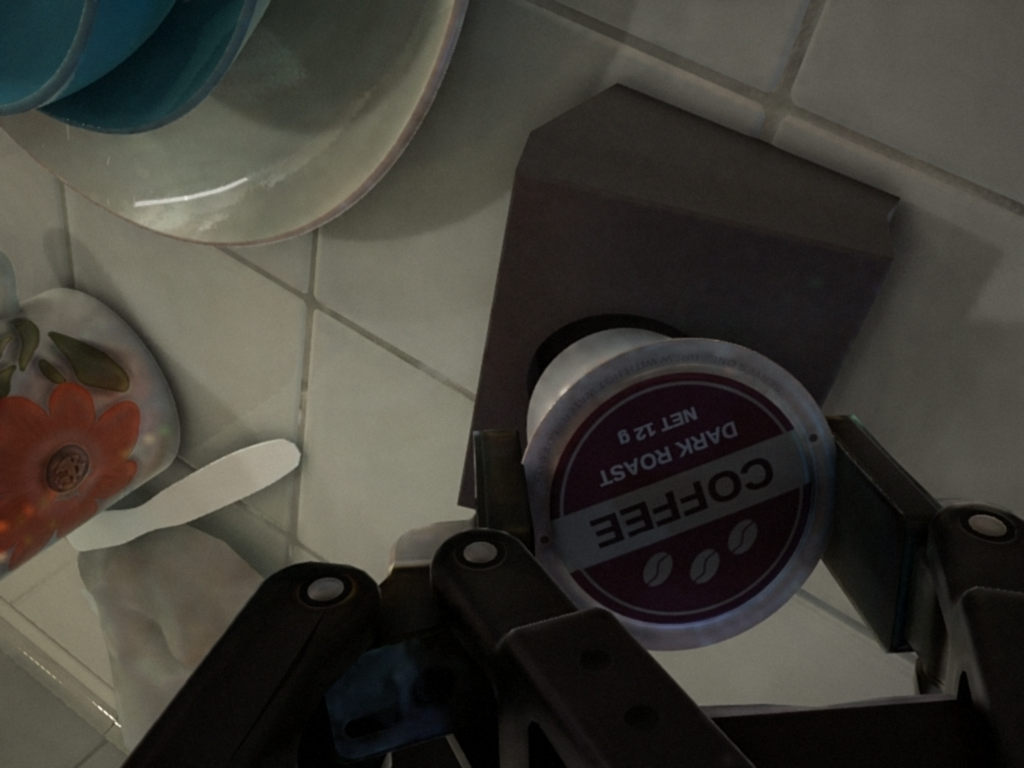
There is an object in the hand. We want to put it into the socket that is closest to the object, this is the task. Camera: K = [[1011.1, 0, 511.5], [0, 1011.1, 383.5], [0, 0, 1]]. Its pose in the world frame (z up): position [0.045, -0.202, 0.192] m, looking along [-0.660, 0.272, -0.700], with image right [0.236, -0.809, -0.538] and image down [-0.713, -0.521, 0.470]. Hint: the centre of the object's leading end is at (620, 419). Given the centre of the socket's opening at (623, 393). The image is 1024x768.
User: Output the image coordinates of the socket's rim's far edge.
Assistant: (611, 463)

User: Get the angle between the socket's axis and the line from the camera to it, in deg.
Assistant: 40

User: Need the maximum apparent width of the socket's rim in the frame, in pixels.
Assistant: 197

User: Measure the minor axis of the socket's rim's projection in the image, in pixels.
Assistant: 149

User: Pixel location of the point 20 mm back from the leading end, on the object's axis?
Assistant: (643, 450)

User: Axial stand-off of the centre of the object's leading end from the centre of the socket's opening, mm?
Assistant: 8.9 mm

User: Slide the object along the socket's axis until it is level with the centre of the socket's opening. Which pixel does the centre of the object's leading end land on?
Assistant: (625, 390)

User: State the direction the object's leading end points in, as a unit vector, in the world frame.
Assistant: [-0.49, 0.47, -0.74]

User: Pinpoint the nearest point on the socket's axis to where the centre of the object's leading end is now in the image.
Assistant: (618, 422)

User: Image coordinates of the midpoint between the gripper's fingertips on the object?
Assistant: (656, 471)

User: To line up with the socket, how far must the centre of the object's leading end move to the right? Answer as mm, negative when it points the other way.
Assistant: -0.3

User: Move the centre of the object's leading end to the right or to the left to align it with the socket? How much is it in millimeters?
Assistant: 0.3 mm left

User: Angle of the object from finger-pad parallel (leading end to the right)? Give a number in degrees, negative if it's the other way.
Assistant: -2

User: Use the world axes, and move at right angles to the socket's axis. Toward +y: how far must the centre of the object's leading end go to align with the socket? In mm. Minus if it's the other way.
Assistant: +0.1

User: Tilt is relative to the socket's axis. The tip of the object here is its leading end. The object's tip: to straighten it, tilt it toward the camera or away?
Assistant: Toward, by 28°.

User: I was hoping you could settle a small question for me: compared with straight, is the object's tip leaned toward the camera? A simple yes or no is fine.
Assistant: No

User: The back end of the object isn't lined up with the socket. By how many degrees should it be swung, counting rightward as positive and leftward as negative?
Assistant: -14°

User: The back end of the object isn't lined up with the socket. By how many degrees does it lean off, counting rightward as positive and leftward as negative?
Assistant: +14°

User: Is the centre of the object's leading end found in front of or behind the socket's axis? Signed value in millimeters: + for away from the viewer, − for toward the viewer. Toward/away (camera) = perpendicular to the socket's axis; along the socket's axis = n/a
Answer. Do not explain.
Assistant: -0.9

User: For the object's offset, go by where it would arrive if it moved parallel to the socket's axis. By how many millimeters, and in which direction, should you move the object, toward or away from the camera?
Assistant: 0.9 mm away from the camera

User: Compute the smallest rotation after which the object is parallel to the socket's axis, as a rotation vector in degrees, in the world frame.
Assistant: [-9, -27, -11]

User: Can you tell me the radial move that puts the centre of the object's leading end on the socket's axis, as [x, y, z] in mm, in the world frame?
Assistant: [-0.9, 0.1, 0.1]
